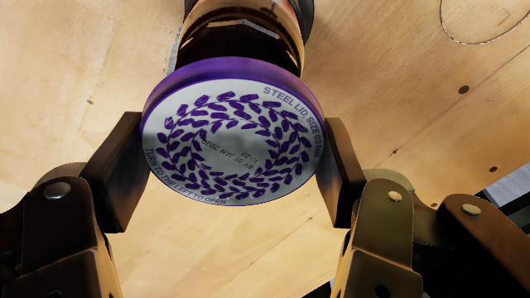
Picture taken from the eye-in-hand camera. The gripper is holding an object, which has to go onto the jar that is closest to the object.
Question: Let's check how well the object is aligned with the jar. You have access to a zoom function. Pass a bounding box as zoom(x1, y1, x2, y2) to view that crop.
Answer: zoom(130, 0, 420, 290)
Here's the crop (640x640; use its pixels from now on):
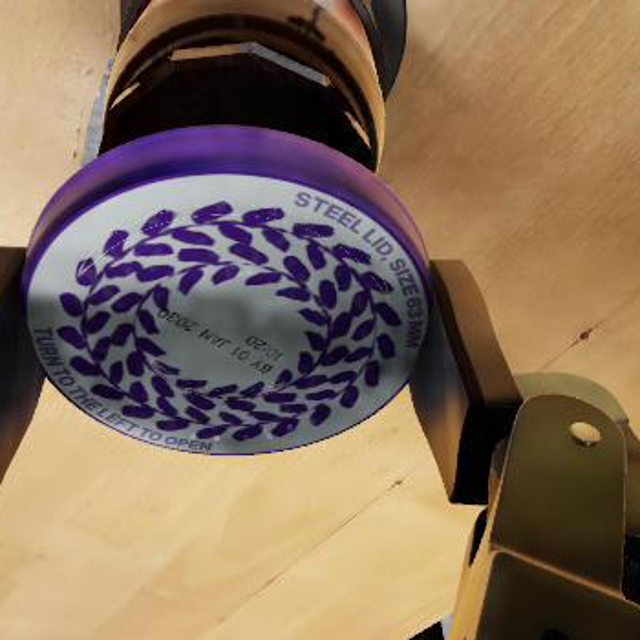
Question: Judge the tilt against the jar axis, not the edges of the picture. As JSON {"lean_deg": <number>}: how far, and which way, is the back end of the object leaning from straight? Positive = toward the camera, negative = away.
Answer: {"lean_deg": -6.4}
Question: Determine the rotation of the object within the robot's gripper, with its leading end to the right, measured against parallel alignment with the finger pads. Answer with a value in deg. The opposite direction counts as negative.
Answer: 0.2
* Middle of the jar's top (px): [235, 198]
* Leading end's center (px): [233, 304]
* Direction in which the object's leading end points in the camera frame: [-0.05, -0.71, 0.70]
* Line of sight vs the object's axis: 43.4 deg
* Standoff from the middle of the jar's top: 37 mm
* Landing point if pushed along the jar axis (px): [247, 202]
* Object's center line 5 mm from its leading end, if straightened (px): [231, 322]
